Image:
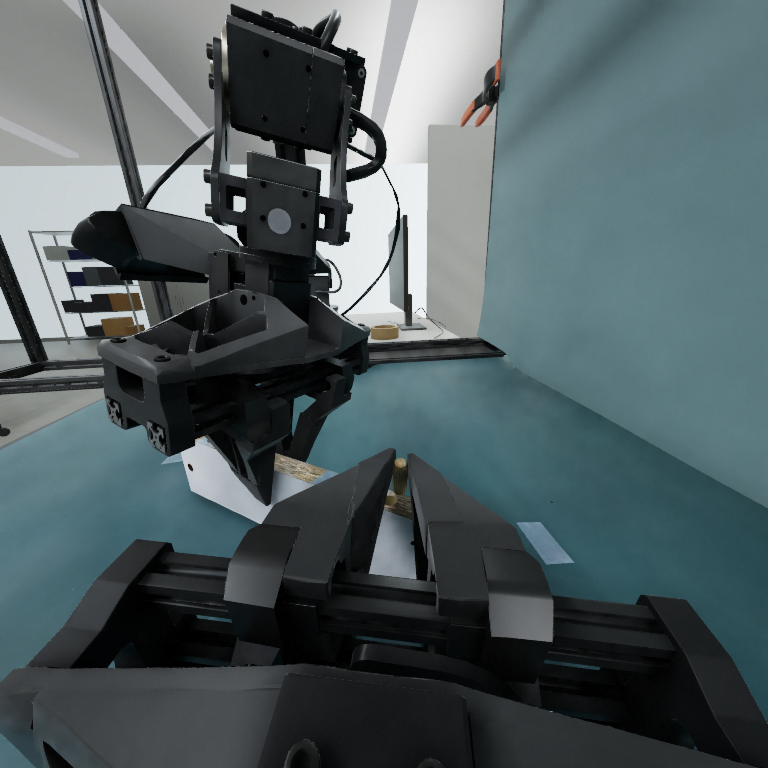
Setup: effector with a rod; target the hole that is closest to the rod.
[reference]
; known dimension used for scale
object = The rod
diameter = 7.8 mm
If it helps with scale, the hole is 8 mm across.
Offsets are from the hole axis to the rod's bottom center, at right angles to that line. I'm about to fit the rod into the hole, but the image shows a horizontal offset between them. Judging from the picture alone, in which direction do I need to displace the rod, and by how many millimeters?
Left, 6 mm.
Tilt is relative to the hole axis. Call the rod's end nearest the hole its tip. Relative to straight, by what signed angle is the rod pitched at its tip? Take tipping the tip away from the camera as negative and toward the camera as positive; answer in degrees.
-20°
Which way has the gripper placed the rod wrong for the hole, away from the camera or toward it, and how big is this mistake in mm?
Away from the camera, 3 mm.
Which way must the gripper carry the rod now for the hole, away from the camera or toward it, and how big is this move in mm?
Toward the camera, 3 mm.
